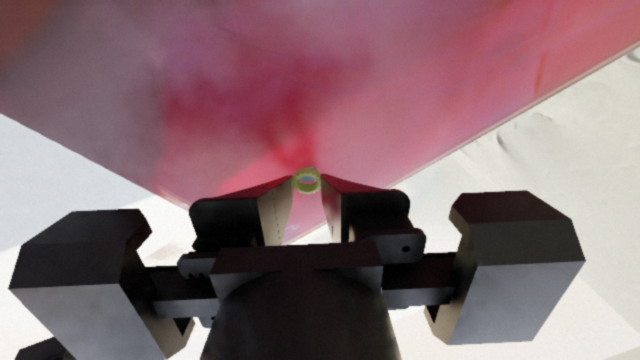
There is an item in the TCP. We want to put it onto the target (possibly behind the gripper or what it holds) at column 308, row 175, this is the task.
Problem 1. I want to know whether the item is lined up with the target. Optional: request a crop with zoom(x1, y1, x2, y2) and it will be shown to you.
zoom(270, 130, 370, 230)
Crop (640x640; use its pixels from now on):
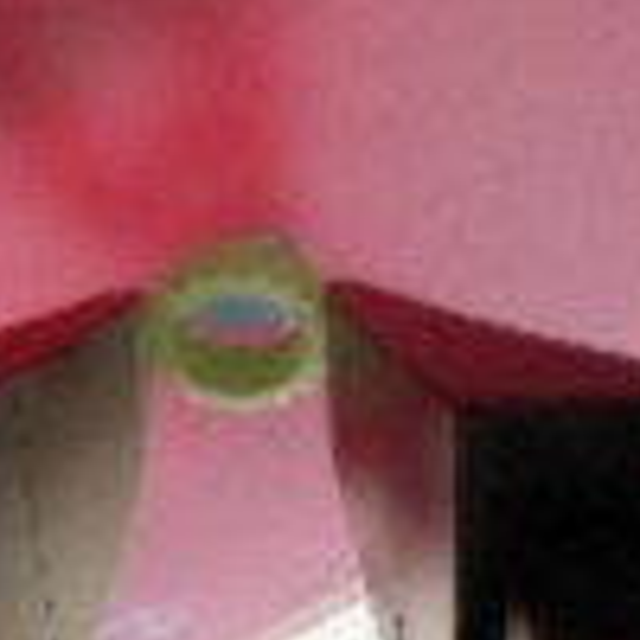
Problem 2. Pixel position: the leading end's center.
[240, 305]
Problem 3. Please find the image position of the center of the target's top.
[247, 290]
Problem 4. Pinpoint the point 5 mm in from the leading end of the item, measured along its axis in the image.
[239, 335]
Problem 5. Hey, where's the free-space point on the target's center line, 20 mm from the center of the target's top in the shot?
[289, 414]
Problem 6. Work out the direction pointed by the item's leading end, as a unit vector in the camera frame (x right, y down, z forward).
[-0.02, -0.67, 0.75]
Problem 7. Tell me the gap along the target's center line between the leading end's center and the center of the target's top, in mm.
4
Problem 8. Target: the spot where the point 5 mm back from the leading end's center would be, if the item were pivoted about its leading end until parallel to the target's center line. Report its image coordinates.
[250, 336]
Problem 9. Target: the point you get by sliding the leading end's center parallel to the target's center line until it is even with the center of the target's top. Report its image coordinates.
[232, 282]
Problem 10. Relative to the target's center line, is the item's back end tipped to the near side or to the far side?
Near side
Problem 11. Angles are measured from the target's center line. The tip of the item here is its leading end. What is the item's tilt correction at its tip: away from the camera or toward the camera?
The tip needs 5° toward the camera.
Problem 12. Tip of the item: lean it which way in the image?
Left
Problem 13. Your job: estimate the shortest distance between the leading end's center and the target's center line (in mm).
2
